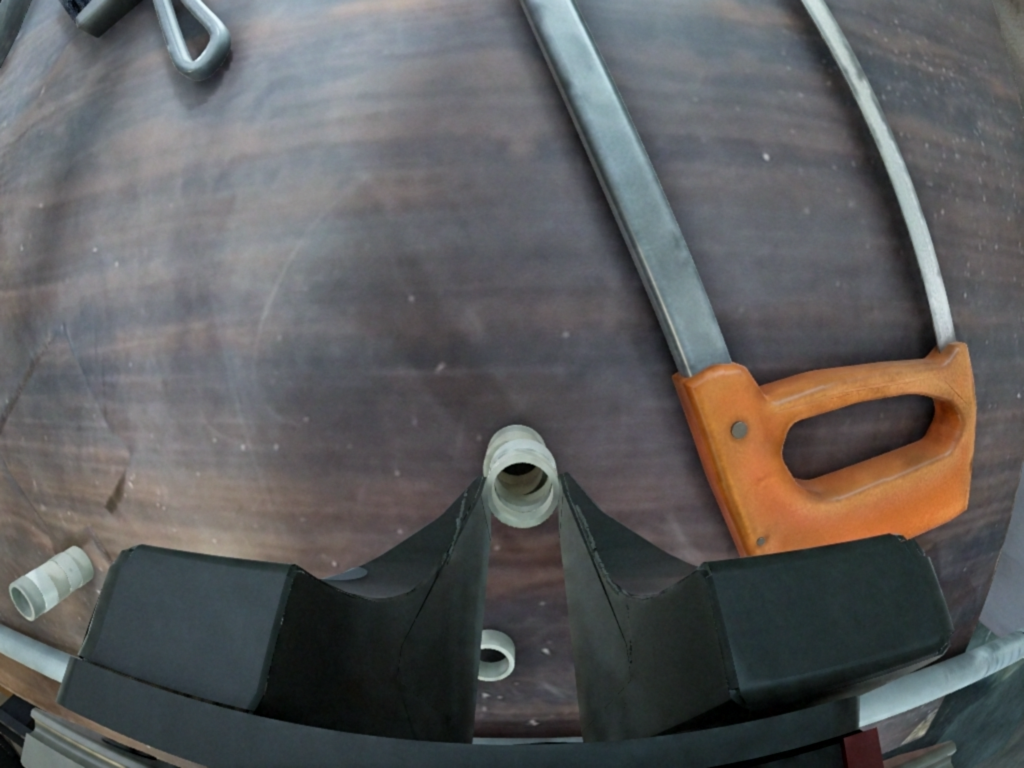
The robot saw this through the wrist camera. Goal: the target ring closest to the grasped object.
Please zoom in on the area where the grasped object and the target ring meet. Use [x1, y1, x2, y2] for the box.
[470, 430, 590, 550]
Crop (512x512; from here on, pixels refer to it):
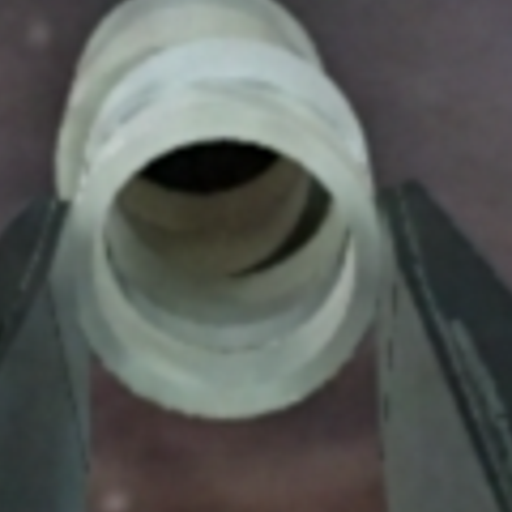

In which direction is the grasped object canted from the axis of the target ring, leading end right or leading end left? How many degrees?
right, 1°

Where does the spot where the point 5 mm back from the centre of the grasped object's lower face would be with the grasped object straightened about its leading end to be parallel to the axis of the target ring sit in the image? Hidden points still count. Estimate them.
(226, 260)

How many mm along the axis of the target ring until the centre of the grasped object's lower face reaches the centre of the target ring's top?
2 mm

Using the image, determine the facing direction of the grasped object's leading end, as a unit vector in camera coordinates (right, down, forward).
[0.04, -0.02, 1.00]

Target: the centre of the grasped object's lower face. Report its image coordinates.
(226, 234)

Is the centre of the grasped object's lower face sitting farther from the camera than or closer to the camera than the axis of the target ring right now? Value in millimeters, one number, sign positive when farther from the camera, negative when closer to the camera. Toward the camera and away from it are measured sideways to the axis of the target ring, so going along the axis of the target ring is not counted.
1

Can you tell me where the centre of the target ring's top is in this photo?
(225, 216)

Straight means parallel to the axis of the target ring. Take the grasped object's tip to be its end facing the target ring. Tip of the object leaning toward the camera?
No

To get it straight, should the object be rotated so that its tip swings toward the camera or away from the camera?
Toward the camera

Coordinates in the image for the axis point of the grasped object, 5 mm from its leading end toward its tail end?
(225, 249)

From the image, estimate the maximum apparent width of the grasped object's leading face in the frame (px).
302 px

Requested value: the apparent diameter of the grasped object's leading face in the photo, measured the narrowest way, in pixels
291 px

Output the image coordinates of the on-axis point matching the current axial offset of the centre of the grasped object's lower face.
(225, 227)

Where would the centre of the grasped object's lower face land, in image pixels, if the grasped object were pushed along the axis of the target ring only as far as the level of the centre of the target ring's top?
(226, 223)

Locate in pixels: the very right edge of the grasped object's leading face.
(378, 233)

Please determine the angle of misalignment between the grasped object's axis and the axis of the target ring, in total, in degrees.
9°
